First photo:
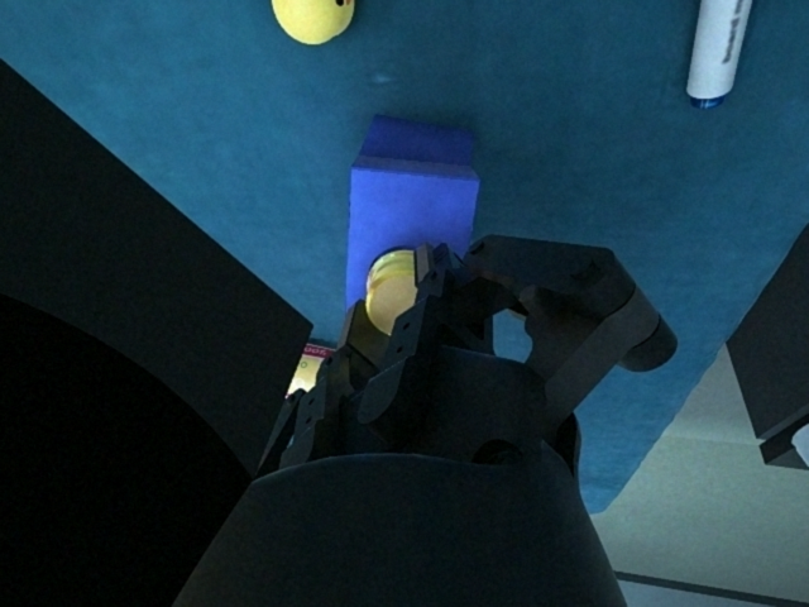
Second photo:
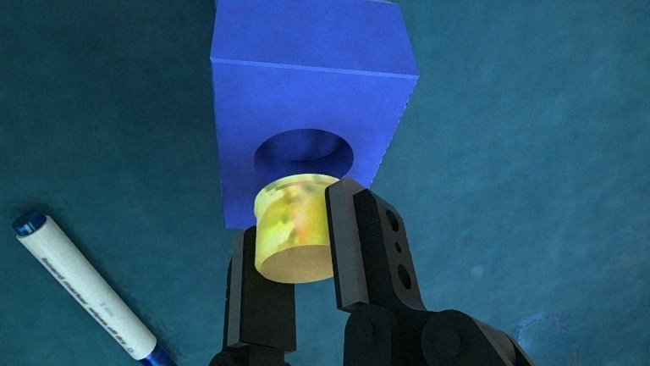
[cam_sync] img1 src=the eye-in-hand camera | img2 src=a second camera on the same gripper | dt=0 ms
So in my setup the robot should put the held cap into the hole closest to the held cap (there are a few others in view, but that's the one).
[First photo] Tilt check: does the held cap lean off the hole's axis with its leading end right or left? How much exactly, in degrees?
1 degree right

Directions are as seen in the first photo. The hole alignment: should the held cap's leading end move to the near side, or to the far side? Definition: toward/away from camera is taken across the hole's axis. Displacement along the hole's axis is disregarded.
far side

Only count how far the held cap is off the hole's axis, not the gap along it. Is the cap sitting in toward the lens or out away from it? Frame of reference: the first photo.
in

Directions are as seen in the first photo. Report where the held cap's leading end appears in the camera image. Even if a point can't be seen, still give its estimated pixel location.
[404, 284]

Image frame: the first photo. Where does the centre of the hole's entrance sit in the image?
[403, 279]

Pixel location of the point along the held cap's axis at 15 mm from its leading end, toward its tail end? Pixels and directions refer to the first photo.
[403, 299]

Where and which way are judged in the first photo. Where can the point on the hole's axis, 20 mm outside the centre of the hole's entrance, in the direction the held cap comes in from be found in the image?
[403, 297]

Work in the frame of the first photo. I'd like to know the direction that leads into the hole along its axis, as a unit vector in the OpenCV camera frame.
[0.00, -0.45, 0.89]

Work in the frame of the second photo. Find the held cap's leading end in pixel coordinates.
[304, 201]

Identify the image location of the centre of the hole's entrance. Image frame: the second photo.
[303, 162]

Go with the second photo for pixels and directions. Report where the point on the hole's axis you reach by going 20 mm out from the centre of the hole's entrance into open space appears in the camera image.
[306, 212]

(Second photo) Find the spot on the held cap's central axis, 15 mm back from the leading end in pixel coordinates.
[306, 242]

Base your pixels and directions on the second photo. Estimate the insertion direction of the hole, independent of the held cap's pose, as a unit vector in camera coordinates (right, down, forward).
[-0.07, -0.82, 0.56]

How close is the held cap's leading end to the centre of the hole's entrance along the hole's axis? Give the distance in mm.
13.8 mm

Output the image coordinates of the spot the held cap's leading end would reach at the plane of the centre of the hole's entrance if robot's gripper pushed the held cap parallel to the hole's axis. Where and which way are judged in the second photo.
[303, 168]

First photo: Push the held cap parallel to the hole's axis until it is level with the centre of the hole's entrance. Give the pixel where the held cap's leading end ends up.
[404, 272]
